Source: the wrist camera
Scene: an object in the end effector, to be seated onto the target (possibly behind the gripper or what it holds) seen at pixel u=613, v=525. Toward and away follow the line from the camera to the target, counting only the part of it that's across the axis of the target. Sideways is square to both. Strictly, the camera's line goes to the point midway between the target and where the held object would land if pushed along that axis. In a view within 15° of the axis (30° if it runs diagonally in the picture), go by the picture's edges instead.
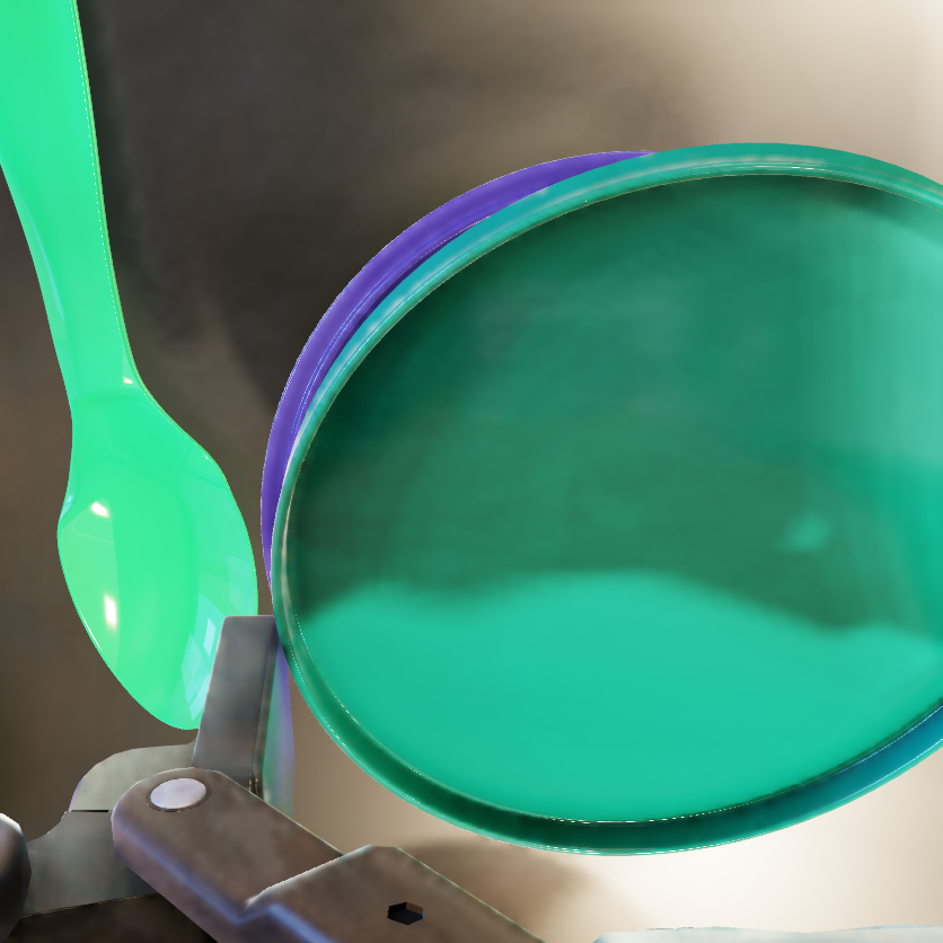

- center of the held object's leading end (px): [671, 533]
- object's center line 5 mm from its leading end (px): [681, 559]
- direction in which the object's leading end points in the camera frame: [-0.01, -0.58, 0.81]
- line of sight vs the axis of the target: 18 degrees
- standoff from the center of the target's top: 17.0 mm
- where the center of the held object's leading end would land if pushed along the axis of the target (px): [646, 496]
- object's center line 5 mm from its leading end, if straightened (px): [680, 546]

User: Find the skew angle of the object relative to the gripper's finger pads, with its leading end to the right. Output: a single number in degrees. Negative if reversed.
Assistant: 0

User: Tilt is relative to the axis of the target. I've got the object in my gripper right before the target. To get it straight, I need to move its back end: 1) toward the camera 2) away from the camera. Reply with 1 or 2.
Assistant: 1

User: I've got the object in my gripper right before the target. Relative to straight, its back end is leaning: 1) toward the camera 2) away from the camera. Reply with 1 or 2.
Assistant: 2

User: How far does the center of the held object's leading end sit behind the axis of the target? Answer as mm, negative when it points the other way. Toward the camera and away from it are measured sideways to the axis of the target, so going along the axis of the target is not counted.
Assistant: -1.0

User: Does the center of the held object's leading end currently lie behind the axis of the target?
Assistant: no

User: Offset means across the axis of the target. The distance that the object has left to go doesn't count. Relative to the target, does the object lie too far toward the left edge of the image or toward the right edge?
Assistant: It lies too far toward the right edge.

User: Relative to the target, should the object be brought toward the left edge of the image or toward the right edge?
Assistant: It should be brought toward the left edge.
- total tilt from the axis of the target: 18 degrees
